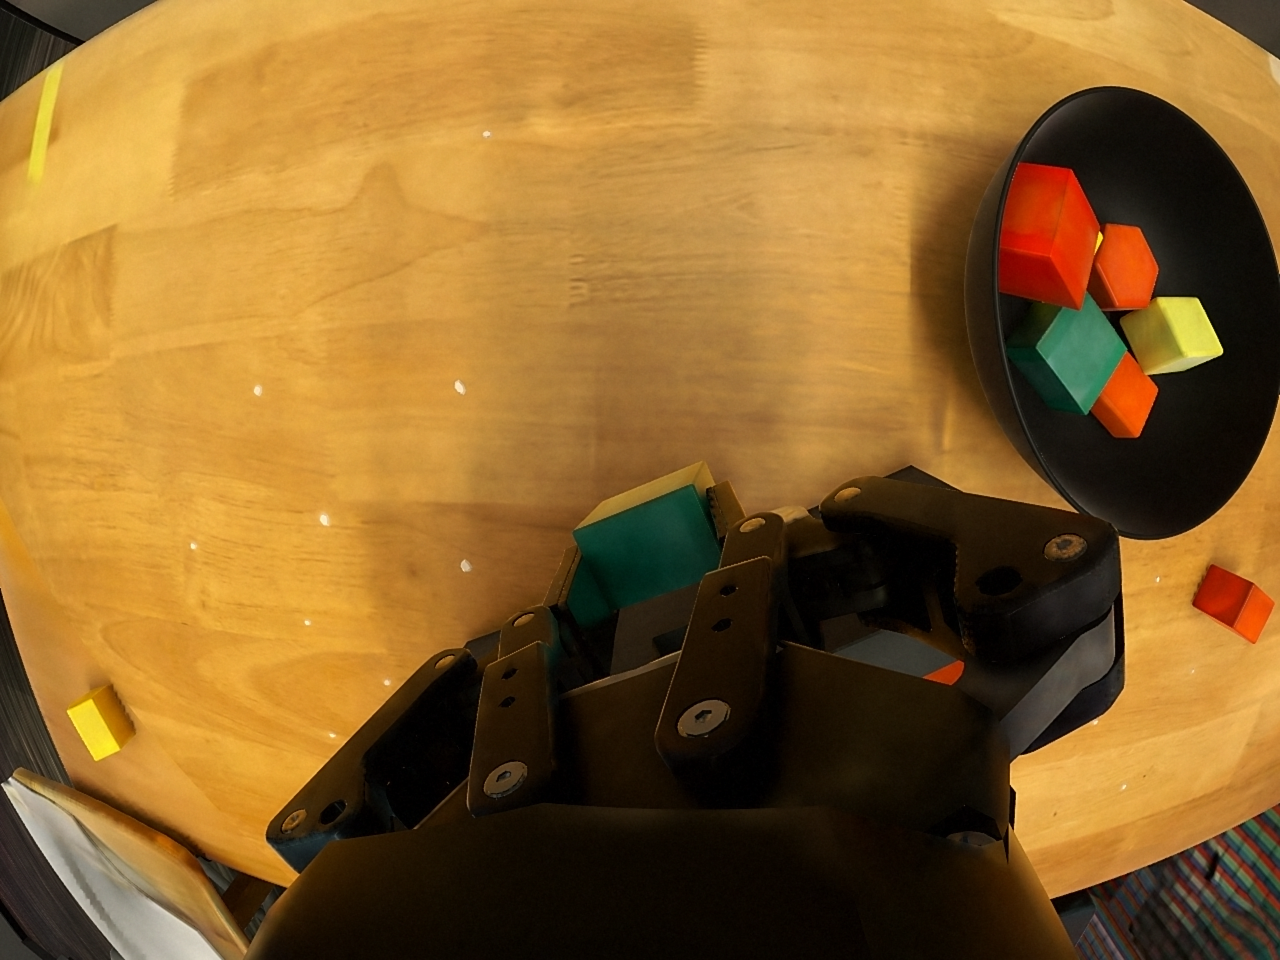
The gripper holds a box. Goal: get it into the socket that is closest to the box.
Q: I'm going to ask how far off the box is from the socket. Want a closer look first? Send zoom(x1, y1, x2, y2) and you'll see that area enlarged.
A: zoom(610, 410, 920, 720)
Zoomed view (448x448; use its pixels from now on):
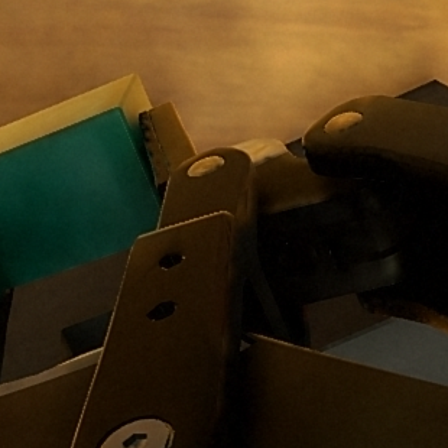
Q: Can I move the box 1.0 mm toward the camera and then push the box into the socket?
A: No. That move goes the wrong way. Swing the box's tail end 3 degrees toward the camera, pivoting on its leading end. Twist it 8 degrees counterclockwise, as seen from its tail end. Shift the box 1.0 mm away from the camera. Then push it straight in.
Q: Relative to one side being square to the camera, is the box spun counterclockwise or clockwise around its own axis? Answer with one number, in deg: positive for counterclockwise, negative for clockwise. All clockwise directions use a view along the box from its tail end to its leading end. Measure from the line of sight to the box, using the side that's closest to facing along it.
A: -17
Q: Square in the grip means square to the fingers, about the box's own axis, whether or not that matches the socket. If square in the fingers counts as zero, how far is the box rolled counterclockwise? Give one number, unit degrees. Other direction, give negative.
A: -8
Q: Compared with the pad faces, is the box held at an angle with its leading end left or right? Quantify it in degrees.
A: Left, 1 degree
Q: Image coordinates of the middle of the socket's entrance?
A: [141, 335]
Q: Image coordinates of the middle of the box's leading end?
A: [95, 233]
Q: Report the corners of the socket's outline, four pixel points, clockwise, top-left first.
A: [61, 329], [214, 270], [238, 341], [55, 407]
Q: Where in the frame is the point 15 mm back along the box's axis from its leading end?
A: [64, 163]
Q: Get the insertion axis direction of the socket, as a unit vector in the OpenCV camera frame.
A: [0.40, 0.90, 0.17]
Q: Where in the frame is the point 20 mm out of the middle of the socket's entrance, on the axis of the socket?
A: [103, 250]
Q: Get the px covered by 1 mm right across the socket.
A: 5.0
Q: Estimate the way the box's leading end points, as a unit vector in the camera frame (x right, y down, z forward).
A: [0.41, 0.90, 0.12]
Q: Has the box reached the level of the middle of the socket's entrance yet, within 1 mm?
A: No
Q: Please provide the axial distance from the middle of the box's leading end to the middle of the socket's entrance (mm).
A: 24.2 mm
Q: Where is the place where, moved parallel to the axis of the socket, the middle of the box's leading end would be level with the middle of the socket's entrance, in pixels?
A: [142, 337]
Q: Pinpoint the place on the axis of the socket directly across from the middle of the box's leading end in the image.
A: [95, 231]
